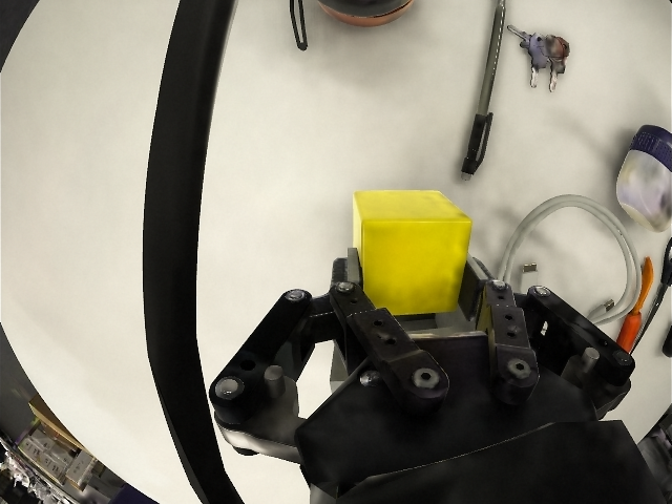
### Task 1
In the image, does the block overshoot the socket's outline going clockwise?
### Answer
No.
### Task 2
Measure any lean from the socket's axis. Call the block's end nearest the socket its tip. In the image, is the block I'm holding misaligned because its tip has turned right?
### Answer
No
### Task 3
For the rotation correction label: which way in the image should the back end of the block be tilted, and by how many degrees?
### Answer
Left, 7°
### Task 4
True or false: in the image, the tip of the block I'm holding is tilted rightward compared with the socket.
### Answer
False
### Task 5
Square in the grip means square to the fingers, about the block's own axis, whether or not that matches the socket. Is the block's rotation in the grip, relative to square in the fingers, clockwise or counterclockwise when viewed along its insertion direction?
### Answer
Counterclockwise
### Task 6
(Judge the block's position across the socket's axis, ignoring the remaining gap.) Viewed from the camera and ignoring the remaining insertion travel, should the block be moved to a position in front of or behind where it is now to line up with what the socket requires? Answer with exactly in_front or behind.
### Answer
behind
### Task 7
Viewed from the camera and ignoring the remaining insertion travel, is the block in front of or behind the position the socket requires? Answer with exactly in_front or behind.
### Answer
in_front
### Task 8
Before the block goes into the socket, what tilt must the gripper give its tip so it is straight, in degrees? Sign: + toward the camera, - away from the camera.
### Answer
+3°
